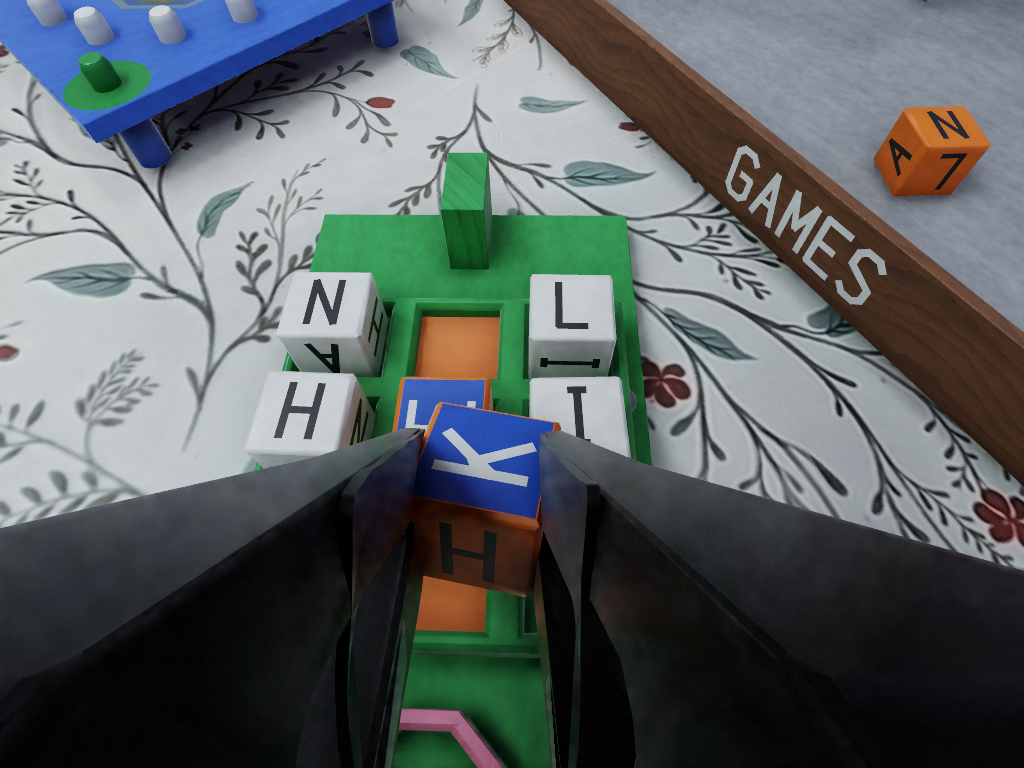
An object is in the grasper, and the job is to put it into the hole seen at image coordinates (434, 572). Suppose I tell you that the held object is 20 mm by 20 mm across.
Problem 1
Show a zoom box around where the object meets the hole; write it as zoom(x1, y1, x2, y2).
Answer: zoom(290, 318, 740, 768)
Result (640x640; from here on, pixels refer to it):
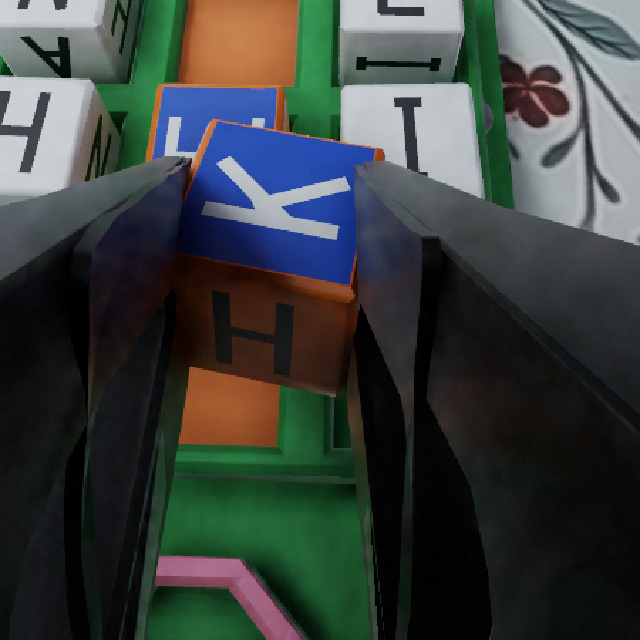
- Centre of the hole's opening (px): [206, 362]
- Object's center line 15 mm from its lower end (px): [276, 226]
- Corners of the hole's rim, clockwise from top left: [137, 281], [289, 284], [282, 451], [113, 447]
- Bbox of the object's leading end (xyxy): [164, 224, 370, 403]
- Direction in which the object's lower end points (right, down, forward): [-0.05, 0.73, 0.68]
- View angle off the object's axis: 32 degrees

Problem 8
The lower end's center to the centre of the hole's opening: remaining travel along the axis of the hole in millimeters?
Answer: Can't tell exactly when looking along the axis: roughly 19 to 32 mm. A look from the side would help.
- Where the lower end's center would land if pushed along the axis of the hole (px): [285, 356]

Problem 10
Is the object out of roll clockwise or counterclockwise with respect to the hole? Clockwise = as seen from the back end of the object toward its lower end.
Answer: Clockwise

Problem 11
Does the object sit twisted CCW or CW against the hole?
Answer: It sits twisted 10° CW.

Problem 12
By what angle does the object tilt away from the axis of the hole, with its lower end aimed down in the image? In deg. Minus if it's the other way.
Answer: 17

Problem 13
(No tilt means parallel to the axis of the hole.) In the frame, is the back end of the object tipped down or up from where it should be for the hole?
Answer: up

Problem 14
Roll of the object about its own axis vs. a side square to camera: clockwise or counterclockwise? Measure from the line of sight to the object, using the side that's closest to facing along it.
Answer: Clockwise

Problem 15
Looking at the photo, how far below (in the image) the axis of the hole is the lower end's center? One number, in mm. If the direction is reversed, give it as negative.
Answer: -1

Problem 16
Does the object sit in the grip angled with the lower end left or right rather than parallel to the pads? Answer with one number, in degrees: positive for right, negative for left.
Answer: 0

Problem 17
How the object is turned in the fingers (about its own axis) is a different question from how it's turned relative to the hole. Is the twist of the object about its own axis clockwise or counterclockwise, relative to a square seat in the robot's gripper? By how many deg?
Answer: 12 degrees clockwise
